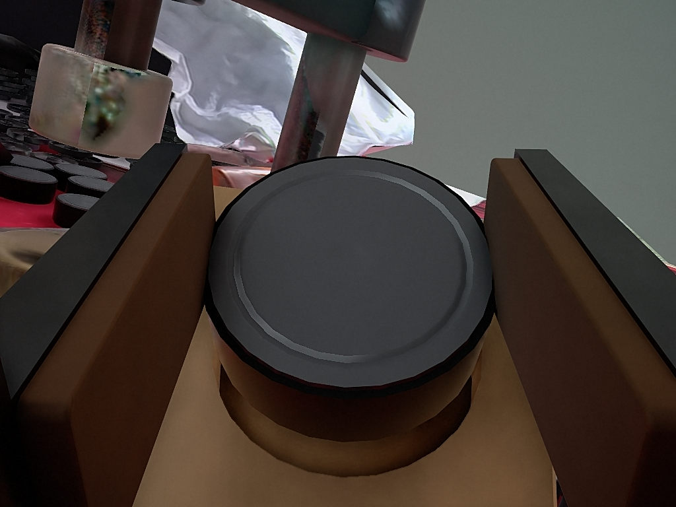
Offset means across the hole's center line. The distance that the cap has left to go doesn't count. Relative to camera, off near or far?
Near

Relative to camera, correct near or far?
Far
